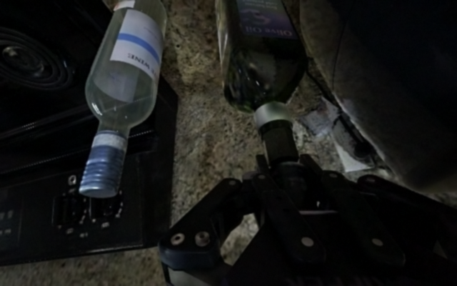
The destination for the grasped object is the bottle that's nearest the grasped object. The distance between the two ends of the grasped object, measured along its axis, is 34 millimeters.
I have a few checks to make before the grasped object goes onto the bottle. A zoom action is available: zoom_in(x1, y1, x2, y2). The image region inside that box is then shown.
zoom_in(240, 140, 340, 240)
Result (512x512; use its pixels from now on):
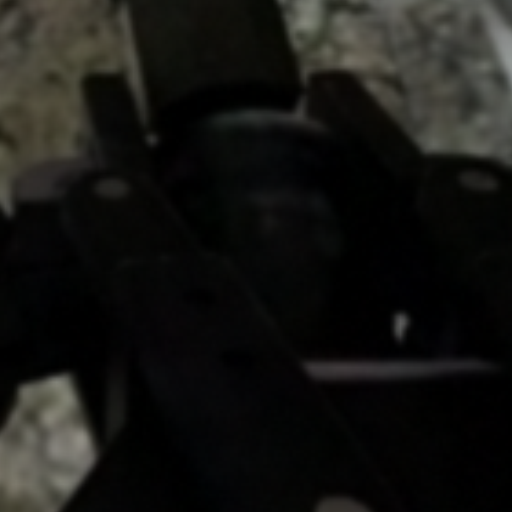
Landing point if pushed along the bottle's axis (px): (220, 107)
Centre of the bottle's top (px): (222, 113)
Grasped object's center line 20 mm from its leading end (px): (264, 297)
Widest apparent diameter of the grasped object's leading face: 214 px
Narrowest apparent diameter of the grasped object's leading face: 114 px
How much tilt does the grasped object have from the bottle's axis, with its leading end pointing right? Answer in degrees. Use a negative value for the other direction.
1
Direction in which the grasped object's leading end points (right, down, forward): [0.01, -0.74, 0.68]
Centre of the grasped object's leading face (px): (237, 173)
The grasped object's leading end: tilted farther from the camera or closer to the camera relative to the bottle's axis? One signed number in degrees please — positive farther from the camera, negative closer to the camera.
13
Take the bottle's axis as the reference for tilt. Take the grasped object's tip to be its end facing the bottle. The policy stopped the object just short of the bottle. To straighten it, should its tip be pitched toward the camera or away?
Its tip should be pitched toward the camera.
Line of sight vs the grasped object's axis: 57 deg
